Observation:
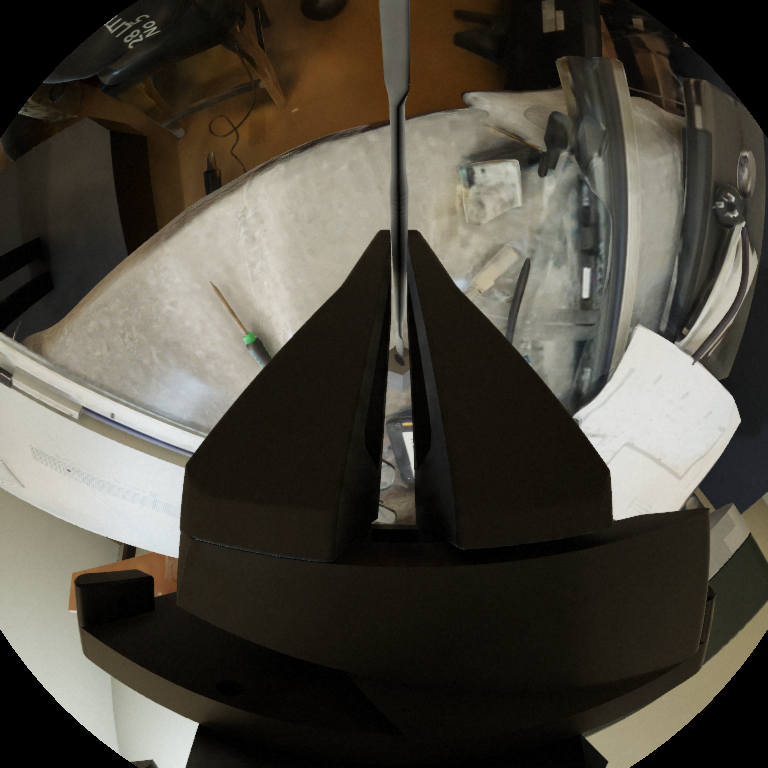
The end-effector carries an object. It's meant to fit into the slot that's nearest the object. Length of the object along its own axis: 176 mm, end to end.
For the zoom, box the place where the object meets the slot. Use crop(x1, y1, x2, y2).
crop(350, 300, 450, 400)
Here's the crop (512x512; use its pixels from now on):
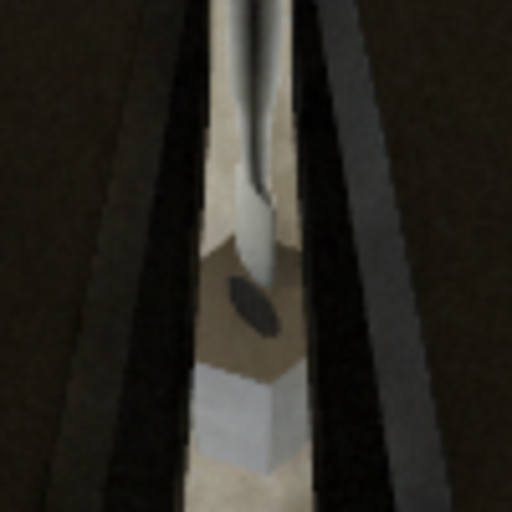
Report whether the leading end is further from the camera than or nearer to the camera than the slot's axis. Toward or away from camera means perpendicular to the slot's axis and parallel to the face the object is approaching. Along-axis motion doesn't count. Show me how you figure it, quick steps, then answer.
Leading end at (254, 275), slot at (253, 306)
Gap along the axis ≈ 0.2 mm
Pushed straight in, it lands at (254, 275)
Its miss has a component of 30.8 px further from the camera
Scale that way ≈ 8.48 px/mm
Offset = 30.8 / 8.48 = 3.6 mm
=> further
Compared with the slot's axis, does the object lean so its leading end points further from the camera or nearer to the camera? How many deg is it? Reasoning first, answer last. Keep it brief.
If it were straight, the object would be seen about 21° from end-on
It's seen about 17° from end-on
Its back end leans 21 - 17 = 4° nearer to the camera, so its leading end points further from the camera
=> 4° further
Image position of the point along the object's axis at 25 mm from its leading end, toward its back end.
(254, 199)
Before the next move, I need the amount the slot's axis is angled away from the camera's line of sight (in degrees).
20
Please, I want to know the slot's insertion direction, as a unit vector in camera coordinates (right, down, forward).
[0.05, 0.27, 0.96]
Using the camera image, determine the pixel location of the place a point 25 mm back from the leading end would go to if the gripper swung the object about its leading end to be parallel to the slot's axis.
(253, 181)
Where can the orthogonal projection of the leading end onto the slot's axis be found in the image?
(253, 305)
